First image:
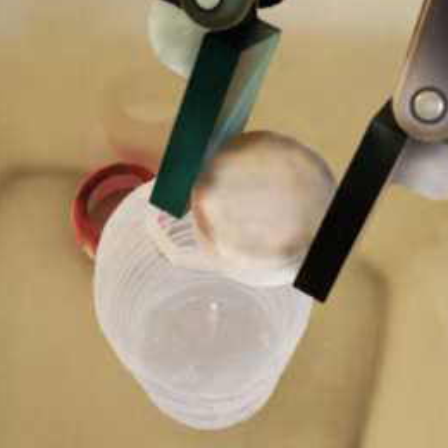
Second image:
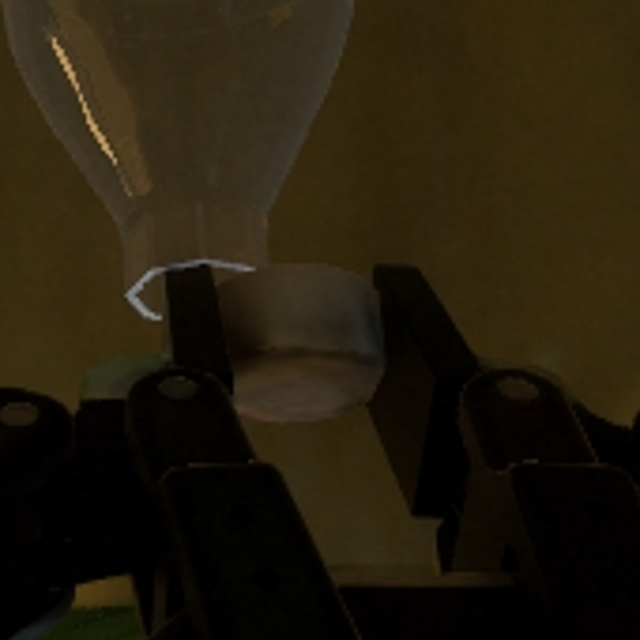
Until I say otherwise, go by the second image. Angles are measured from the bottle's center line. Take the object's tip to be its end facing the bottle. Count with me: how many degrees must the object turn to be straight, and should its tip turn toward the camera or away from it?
3.6 degrees, toward the camera.
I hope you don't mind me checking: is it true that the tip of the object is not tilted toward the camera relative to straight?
Yes
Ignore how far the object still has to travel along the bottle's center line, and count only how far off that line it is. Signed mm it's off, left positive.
-13.8 mm
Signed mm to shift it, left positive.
13.8 mm
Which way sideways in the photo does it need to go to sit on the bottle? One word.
left
